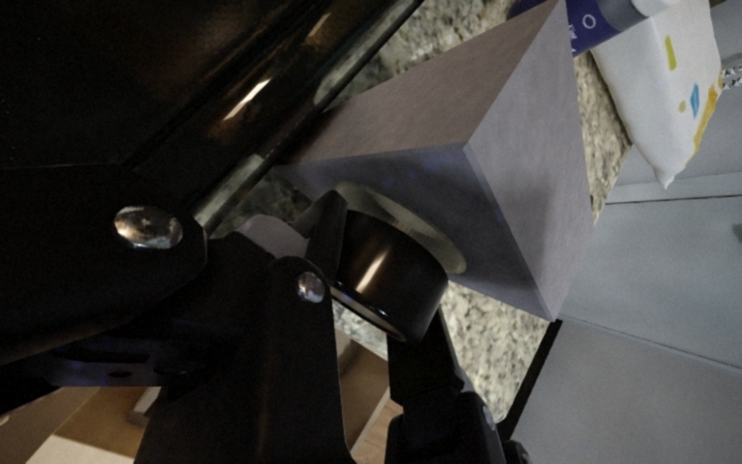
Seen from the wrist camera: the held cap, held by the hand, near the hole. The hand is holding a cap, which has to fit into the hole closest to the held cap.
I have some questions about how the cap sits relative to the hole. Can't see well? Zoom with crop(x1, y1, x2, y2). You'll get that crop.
crop(310, 110, 550, 350)
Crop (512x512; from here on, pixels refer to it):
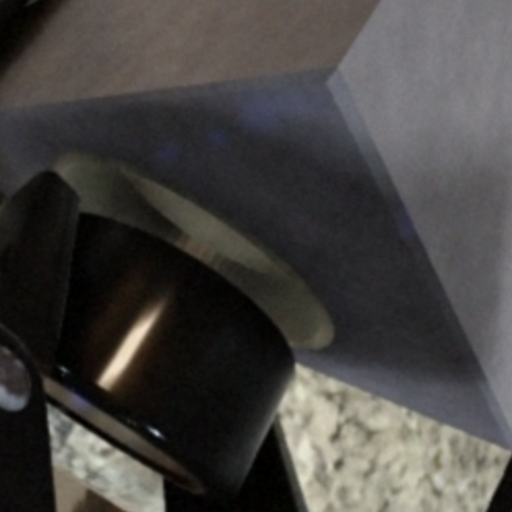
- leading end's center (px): (161, 305)
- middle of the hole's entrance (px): (181, 259)
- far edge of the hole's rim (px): (165, 286)
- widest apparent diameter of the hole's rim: 300 px
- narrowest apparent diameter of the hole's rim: 84 px
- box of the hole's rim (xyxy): [62, 161, 319, 342]
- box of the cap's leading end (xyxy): [44, 210, 296, 384]
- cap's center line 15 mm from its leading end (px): (112, 385)
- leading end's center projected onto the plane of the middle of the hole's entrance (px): (191, 260)
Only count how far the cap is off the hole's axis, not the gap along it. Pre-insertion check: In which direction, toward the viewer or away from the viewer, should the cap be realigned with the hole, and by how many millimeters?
Away from the viewer, 2.7 mm
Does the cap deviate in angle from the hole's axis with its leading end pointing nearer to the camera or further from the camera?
further
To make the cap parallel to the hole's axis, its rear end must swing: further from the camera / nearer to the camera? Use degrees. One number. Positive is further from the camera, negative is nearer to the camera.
8.7
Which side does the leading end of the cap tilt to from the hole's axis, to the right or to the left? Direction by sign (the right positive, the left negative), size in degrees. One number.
-1.7
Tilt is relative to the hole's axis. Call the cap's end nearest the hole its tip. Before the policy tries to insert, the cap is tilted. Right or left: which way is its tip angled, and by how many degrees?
Left, 1.7 degrees
